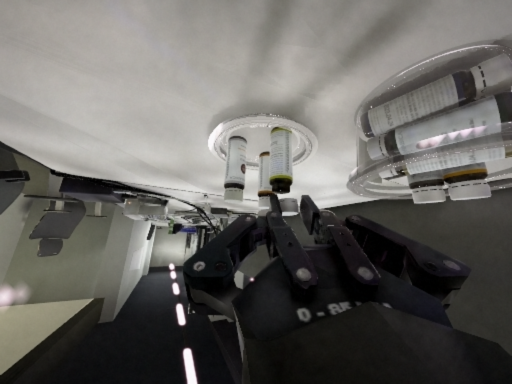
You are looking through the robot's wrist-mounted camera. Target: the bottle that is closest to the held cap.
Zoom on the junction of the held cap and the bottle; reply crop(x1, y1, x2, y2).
crop(220, 160, 320, 260)
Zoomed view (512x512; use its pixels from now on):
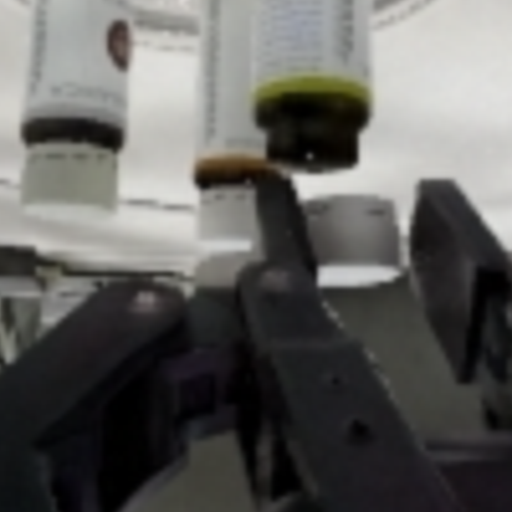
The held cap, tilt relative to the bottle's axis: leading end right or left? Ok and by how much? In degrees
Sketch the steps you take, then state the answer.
Leading end at [342, 208]
10 mm back along its center line: [344, 258]
If it were straight, that would be at [342, 258]
The difference has a component of 2.2 px right
At about 5.23 px/mm, that's 2.2 / 5.23 = 0.4 mm
Its rear end leans asin(0.4 / 10) = 2° that way, so its leading end points left
Answer: Left, 2°
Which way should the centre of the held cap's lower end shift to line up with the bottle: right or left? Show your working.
Leading end at [342, 208], bottle at [311, 162]
Gap along the axis ≈ 8.9 mm
Pushed straight on, it lands at [342, 164]
Its miss has a component of 30.7 px right
Scale that way ≈ 5.07 px/mm
Offset = 30.7 / 5.07 = 6.1 mm
Answer: Left
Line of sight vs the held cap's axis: 75°
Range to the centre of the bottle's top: 17.7 cm
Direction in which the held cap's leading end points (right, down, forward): [0.01, -0.95, 0.31]
